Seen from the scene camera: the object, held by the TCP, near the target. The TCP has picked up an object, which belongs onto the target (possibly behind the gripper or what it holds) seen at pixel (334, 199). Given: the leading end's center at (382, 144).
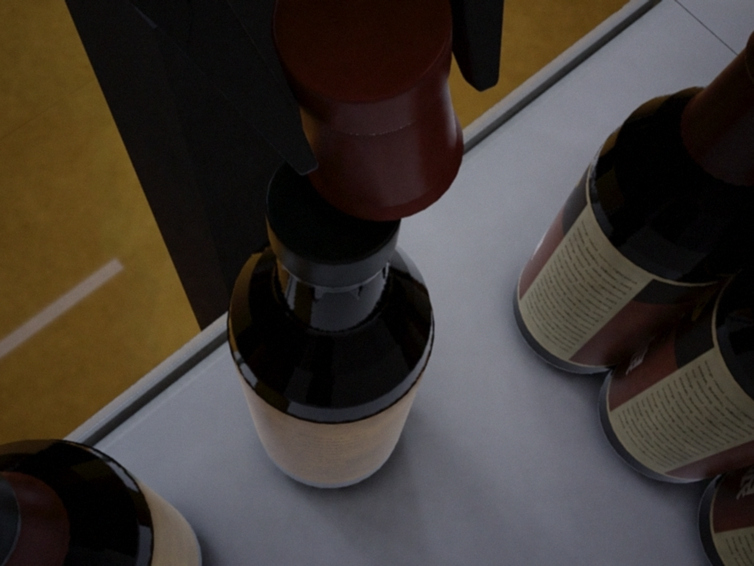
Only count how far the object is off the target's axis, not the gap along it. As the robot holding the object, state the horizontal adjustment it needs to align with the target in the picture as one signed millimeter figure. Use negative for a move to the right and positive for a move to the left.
+10.4 mm

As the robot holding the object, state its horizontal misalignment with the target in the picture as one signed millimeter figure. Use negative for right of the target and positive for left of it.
-10.4 mm

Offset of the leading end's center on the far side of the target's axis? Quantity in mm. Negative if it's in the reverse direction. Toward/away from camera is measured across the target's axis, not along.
12.2

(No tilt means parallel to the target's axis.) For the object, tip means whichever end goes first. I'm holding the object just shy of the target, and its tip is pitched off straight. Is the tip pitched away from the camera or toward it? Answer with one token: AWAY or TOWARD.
AWAY

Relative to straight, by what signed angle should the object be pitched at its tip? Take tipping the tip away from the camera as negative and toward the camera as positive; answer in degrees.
+7°

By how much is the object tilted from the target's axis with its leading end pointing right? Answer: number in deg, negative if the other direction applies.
7

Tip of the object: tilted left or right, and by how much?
Right by 7°
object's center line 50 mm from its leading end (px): (365, 42)
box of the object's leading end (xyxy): [301, 71, 463, 221]
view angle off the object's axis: 22°
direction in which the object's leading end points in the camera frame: [0.07, 0.23, 0.97]
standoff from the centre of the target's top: 7.1 mm
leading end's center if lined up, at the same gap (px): (334, 186)
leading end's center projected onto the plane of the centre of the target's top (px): (380, 158)
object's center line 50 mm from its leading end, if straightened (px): (399, 15)
